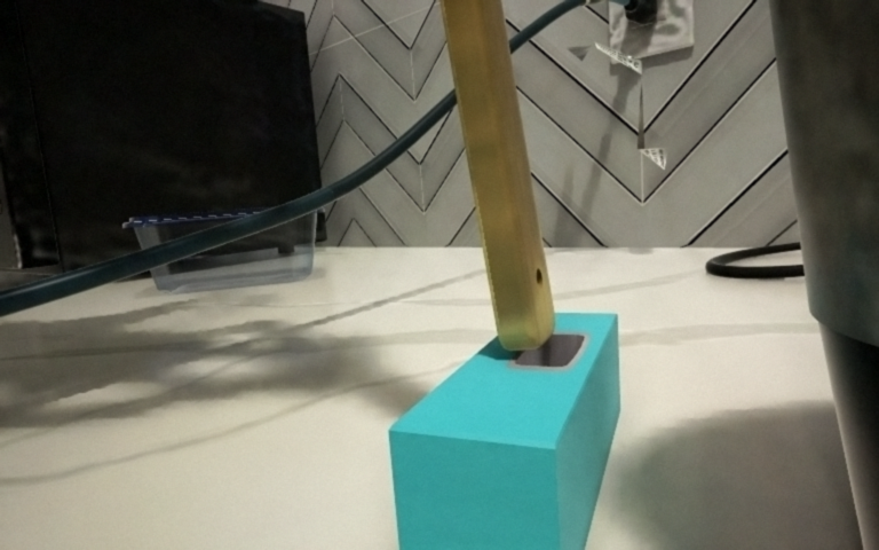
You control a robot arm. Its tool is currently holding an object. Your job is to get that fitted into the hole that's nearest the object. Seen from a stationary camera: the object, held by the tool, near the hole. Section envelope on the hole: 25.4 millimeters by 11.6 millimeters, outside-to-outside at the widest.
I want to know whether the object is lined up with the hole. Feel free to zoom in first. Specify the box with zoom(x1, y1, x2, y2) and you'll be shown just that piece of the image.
zoom(390, 10, 820, 440)
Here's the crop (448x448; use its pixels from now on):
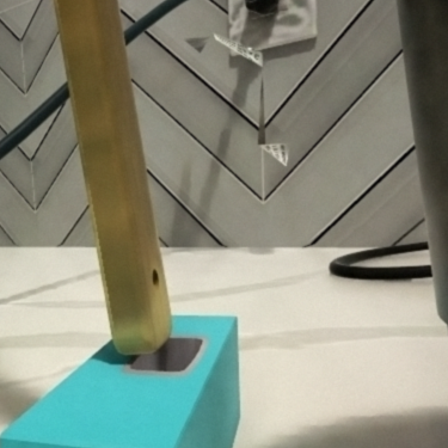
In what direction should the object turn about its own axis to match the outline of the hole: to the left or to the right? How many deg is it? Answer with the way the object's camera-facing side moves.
0 degrees
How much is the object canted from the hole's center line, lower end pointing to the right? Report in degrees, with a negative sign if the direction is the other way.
6
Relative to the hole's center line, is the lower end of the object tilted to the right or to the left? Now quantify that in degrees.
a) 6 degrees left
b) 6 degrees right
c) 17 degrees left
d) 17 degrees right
b
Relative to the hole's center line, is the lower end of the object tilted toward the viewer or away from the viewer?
toward
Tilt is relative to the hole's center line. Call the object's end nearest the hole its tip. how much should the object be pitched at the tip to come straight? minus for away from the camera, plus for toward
-2°
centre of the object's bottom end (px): [148, 346]
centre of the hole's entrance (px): [169, 352]
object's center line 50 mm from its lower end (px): [110, 116]
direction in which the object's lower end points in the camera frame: [0.17, 0.98, 0.08]
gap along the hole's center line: 1.3 mm
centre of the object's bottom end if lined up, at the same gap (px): [169, 347]
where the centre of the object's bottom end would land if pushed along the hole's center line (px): [148, 351]
